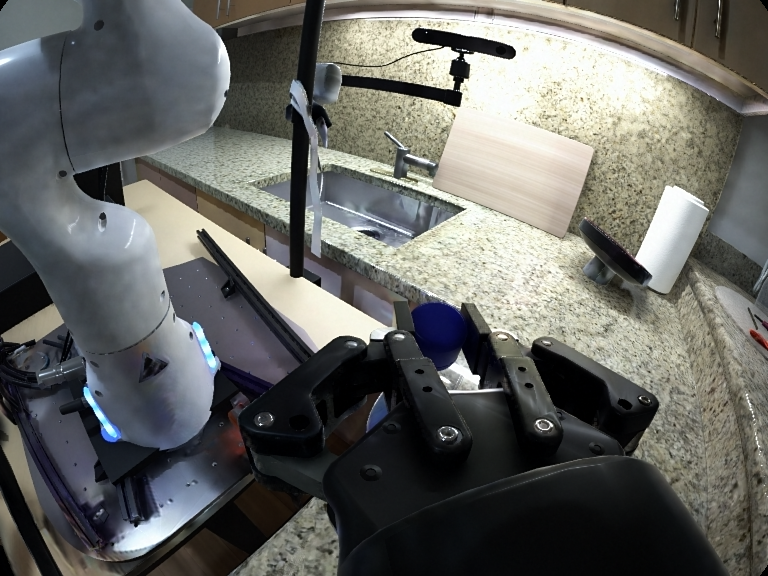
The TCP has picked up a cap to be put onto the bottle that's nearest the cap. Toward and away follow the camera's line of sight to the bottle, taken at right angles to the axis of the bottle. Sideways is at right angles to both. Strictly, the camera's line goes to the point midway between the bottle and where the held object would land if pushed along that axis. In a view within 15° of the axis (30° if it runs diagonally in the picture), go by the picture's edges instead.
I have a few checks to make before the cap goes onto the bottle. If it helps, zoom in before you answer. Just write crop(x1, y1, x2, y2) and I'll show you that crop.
crop(350, 300, 470, 420)
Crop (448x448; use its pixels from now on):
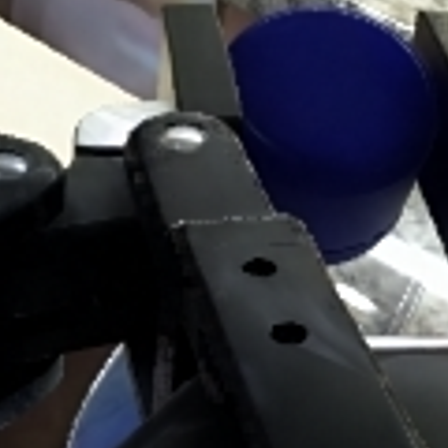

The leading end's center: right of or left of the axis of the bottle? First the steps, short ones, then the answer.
Leading end at [304, 176], bottle at [343, 266]
Gap along the axis ≈ 13.6 mm
Pushed straight on, it lands at [284, 239]
Its miss has a component of 65.5 px left
Scale that way ≈ 6.66 px/mm
Offset = 65.5 / 6.66 = 9.8 mm
Final answer: Left

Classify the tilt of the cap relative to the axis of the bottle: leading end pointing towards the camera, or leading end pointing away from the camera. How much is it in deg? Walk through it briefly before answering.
If it were straight, the cap would be seen about 47° from end-on
It's seen about 35° from end-on
Its back end leans 47 - 35 = 12° towards the camera, so its leading end points away from the camera
Final answer: Away, 12 deg

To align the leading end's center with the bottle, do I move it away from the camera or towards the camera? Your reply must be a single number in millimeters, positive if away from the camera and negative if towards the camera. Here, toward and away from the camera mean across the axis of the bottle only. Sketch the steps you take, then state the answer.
Leading end at [304, 176], bottle at [343, 266]
Gap along the axis ≈ 13.6 mm
Pushed straight on, it lands at [284, 239]
Its miss has a component of 6.8 px away from the camera
Scale that way ≈ 4.86 px/mm
Offset = 6.8 / 4.86 = 1.4 mm
Final answer: -1.4
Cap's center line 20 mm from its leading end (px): [328, 92]
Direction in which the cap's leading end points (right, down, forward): [-0.04, 0.69, 0.73]
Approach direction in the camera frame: [-0.13, 0.81, 0.58]
